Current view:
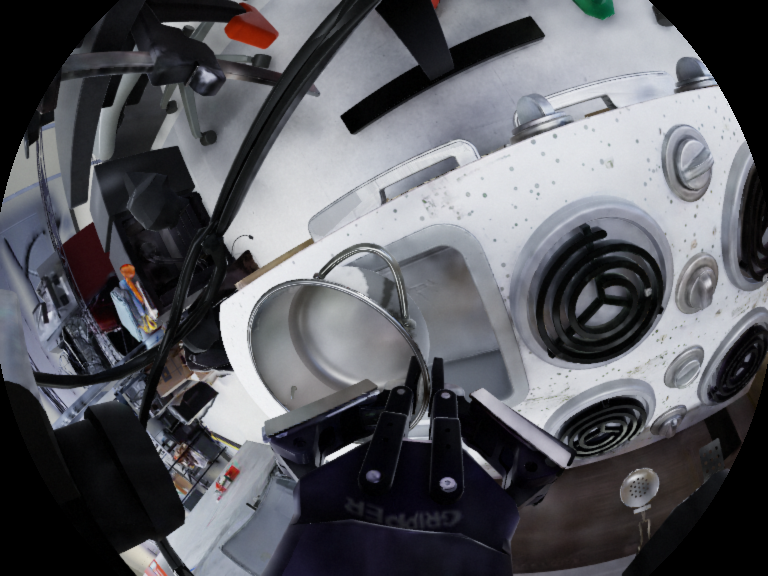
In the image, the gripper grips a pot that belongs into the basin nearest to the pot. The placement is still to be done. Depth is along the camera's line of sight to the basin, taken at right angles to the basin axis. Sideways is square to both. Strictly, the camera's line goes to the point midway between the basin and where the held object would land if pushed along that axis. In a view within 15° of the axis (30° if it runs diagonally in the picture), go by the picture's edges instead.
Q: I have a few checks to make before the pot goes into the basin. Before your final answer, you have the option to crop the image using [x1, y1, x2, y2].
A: [180, 0, 640, 460]
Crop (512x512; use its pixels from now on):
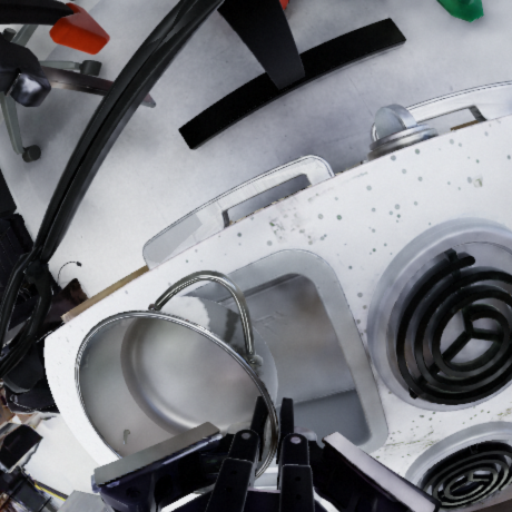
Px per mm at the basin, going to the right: 1.2
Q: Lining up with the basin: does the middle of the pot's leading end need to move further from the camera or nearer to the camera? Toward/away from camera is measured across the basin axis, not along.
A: Further
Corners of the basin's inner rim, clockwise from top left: x=88, y=356, x=306, y=265, x=375, y=444, x=173, y=464
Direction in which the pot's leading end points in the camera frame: [0.26, -0.33, 0.91]
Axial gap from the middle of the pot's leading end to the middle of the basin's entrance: 11.9 mm
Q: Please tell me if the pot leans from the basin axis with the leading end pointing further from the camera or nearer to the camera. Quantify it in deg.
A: 9.5° further
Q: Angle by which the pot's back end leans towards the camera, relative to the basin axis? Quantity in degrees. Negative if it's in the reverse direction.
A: 9.5
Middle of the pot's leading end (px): x=199, y=371
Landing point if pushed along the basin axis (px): x=205, y=361
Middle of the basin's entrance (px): x=216, y=402
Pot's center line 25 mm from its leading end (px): x=186, y=388
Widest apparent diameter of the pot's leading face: 140 px
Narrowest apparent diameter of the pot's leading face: 113 px
